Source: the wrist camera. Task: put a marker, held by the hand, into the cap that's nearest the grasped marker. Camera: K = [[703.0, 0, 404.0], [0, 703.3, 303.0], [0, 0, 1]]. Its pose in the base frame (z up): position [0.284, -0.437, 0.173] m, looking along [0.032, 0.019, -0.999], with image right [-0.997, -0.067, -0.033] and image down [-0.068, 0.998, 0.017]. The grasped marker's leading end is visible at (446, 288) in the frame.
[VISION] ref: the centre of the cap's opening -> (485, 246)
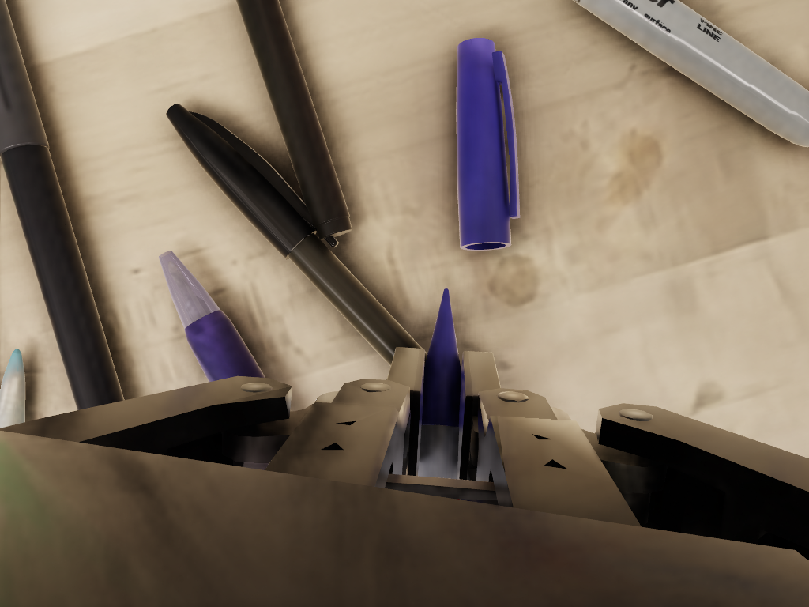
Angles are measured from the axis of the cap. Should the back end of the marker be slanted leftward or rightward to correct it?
It should be slanted rightward.
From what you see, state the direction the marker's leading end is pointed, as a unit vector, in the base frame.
[0.01, -0.96, -0.29]
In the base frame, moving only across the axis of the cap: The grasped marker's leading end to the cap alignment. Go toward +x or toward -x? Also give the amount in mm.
-x, 9.4 mm
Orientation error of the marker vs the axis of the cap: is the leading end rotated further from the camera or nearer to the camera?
Further
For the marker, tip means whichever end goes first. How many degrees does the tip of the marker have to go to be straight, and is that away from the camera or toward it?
11.4°, toward the camera
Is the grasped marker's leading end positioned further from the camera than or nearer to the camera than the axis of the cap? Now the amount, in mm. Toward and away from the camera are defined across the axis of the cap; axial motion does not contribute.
Further, 0.7 mm
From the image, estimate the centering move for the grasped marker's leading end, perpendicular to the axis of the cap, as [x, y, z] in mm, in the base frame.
[-9.4, -1.1, 1.2]
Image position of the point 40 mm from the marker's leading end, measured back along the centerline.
(437, 464)
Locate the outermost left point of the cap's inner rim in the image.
(465, 247)
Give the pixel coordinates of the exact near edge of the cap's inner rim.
(486, 243)
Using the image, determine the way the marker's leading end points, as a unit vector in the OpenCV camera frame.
[0.06, -0.96, 0.27]
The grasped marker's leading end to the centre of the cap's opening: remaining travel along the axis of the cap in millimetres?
9.3 mm
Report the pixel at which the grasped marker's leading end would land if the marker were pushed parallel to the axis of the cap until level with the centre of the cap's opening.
(444, 249)
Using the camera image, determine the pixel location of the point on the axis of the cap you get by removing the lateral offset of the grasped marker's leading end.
(487, 286)
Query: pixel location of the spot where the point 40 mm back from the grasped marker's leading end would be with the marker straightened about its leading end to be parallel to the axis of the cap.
(453, 463)
